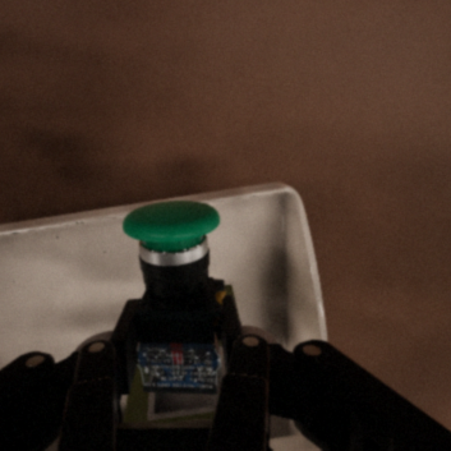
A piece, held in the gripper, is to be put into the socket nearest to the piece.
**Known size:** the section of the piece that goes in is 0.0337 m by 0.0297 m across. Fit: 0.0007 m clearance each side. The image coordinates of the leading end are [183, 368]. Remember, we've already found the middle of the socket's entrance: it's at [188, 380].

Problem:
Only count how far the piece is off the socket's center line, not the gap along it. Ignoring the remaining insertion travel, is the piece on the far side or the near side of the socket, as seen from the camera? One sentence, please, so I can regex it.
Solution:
It is on the near side.

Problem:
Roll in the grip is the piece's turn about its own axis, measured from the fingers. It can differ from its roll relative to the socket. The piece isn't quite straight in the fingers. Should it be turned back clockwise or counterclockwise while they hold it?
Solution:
It should be turned back counterclockwise, 6 degrees.

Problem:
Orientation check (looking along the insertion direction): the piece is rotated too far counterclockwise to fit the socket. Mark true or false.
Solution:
False

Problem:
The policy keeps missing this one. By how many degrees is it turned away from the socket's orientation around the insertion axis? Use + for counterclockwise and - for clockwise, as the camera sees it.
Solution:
-7°

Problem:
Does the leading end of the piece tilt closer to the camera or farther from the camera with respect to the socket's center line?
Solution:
Closer

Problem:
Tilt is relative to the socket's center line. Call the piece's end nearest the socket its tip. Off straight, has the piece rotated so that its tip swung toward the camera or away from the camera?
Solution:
Toward the camera

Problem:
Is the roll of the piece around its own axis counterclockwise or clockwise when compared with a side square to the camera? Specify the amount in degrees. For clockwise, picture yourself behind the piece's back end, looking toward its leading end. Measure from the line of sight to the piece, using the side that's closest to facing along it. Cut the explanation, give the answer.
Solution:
11 degrees clockwise
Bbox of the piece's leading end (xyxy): [143, 347, 218, 395]
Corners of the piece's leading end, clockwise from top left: [156, 347], [218, 348], [216, 395], [143, 392]
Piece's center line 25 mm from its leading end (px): [180, 323]
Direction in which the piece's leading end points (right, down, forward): [0.07, 0.96, 0.27]
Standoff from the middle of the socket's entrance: 19.0 mm
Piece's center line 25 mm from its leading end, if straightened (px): [174, 330]
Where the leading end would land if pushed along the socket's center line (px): [190, 394]
